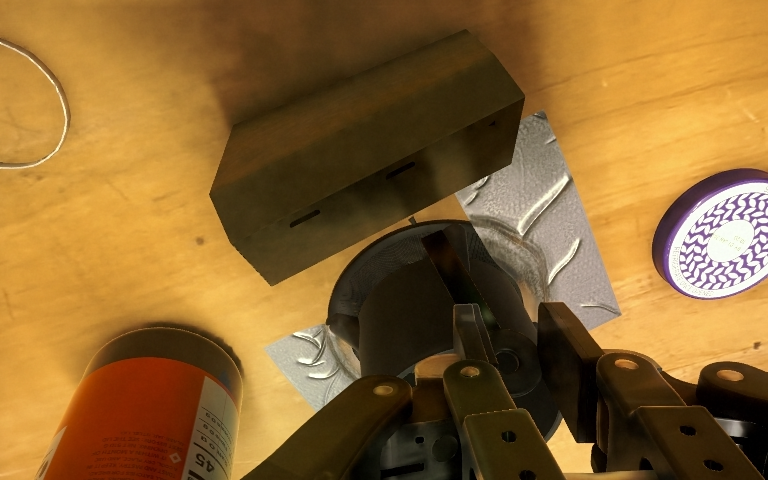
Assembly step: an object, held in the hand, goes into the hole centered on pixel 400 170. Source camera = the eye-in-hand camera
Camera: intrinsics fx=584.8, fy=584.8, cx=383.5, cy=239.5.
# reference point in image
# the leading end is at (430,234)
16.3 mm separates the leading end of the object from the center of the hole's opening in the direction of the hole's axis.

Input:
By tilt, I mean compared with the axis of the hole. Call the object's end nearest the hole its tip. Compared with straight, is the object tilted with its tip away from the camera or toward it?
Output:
It's tilted with its tip away from the camera.
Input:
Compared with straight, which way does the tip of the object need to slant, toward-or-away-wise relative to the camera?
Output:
Toward the camera
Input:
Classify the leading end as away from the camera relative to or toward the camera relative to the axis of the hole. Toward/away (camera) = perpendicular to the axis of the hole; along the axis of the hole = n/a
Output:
Away
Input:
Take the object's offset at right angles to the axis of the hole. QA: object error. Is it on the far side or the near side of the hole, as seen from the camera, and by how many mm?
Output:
Far side, 18.4 mm
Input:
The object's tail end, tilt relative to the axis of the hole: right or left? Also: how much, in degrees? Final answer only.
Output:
Left, 0.2°
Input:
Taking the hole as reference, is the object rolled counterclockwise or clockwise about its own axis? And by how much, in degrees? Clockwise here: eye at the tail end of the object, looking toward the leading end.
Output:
Clockwise, 6.3°
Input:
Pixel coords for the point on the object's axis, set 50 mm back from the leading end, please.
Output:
(511,369)
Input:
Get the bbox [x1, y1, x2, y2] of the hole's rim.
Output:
[385, 161, 414, 179]
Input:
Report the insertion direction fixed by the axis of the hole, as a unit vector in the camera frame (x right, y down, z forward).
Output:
[-0.45, -0.81, 0.37]
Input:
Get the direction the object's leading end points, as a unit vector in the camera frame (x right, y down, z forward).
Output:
[-0.43, -0.79, 0.44]
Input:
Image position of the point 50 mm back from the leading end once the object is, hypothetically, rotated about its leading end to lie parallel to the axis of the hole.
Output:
(512,371)
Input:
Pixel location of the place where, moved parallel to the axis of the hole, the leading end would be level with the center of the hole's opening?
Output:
(407,194)
